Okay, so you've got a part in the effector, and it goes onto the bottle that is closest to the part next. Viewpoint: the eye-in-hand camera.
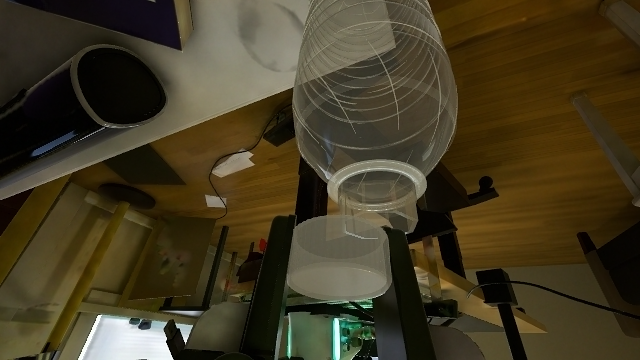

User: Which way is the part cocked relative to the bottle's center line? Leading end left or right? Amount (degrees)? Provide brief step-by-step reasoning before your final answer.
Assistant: Leading end at (338,240)
10 mm back along its center line: (338,273)
If it were straight, that would be at (338,275)
The difference has a component of 0.6 px right
At about 3.58 px/mm, that's 0.6 / 3.58 = 0.2 mm
Its tail end leans asin(0.2 / 10) = 1° that way, so its leading end points left
=> 1 degree left

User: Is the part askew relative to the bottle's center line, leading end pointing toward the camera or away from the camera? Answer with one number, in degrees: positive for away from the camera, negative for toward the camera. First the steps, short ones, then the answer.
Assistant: If it were straight, the part would be seen about 71° from end-on
It's seen about 62° from end-on
Its tail end leans 71 - 62 = 9° toward the camera, so its leading end points away from the camera
=> 9

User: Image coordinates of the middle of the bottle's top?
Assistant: (377,226)

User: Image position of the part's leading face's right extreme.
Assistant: (388,240)

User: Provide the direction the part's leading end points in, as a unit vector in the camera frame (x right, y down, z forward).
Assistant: [0.05, -0.76, 0.65]

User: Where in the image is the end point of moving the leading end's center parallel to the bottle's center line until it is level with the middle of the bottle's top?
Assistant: (338,226)
